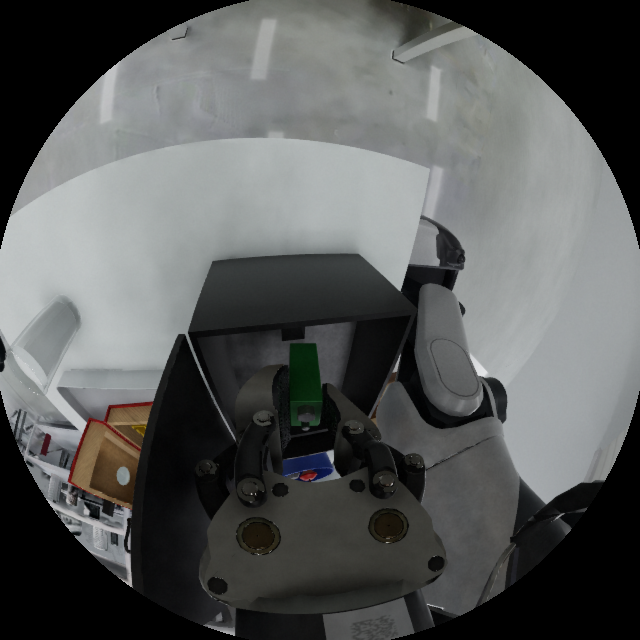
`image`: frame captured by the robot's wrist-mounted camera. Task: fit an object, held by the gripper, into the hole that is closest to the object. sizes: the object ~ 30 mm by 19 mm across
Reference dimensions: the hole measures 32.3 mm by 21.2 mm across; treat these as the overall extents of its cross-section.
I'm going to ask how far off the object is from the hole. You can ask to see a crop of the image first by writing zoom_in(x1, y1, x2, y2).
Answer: zoom_in(230, 310, 390, 470)
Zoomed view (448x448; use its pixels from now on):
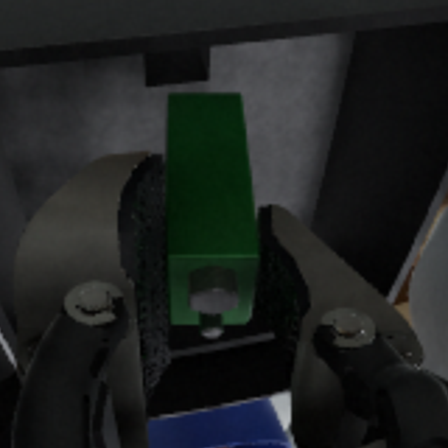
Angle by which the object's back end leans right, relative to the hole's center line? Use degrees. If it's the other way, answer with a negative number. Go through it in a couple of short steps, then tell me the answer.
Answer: Leading end at (203, 131)
50 mm back along its center line: (211, 295)
If it were straight, that would be at (252, 292)
The difference has a component of 39.3 px left
At about 4.65 px/mm, that's 39.3 / 4.65 = 8.5 mm
Its back end leans asin(8.5 / 50) = 10° that way, so its leading end points right
Final answer: -10
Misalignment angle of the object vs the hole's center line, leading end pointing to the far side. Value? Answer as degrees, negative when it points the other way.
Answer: 3
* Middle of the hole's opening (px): (177, 45)
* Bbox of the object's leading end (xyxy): [166, 89, 242, 169]
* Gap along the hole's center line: 35.8 mm
